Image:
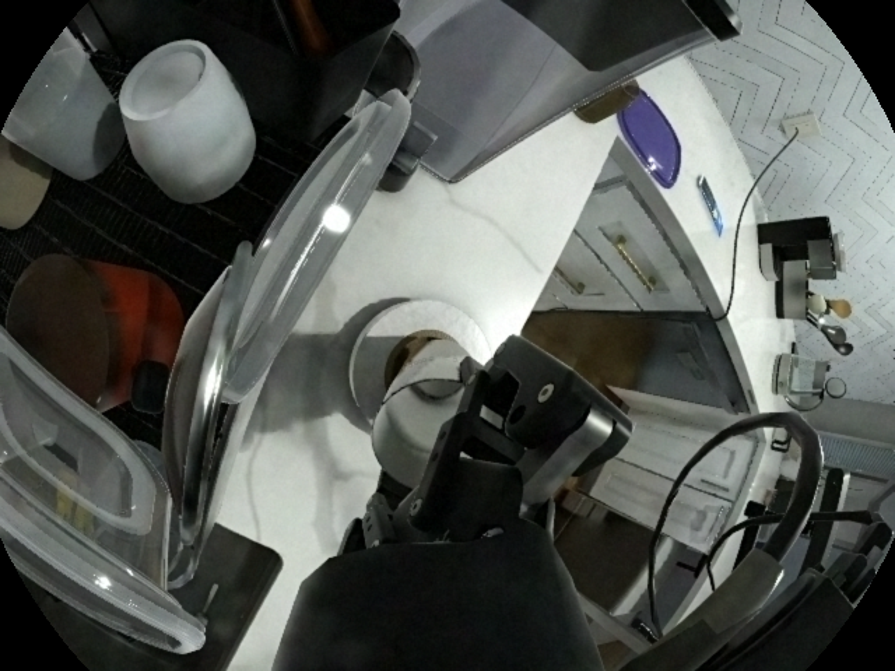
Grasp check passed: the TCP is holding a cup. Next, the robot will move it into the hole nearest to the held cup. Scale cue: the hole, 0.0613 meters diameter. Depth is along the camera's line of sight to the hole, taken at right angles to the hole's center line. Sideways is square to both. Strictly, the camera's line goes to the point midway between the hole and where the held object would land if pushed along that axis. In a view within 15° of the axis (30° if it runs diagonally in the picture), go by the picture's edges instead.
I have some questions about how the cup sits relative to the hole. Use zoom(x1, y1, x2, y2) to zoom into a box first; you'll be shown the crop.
zoom(360, 230, 560, 430)
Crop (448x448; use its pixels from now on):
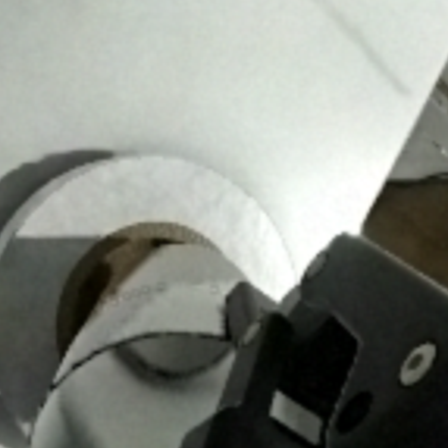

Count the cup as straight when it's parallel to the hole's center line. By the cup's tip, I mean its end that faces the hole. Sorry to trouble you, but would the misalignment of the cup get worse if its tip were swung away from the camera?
Yes

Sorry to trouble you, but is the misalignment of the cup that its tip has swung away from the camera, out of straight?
Yes

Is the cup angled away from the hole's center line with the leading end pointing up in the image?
yes

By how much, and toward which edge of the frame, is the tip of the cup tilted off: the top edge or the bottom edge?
20° toward the top edge

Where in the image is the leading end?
(179, 316)

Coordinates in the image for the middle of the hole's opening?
(154, 324)

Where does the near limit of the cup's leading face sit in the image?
(117, 283)

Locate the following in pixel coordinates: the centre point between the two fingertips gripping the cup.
(181, 406)

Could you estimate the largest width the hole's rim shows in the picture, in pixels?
173 px

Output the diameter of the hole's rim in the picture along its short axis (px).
157 px

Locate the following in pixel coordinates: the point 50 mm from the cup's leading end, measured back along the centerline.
(181, 382)

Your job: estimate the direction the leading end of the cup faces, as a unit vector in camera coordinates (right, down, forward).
[-0.03, -0.26, 0.96]

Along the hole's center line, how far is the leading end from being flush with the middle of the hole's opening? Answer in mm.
Can't tell exactly from this far: about 4 to 32 mm. A closer look would help.

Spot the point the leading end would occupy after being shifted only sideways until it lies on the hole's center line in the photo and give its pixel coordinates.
(167, 330)

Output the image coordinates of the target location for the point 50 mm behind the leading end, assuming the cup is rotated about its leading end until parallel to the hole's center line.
(247, 343)

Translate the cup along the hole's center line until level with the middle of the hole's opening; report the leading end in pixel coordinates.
(166, 311)
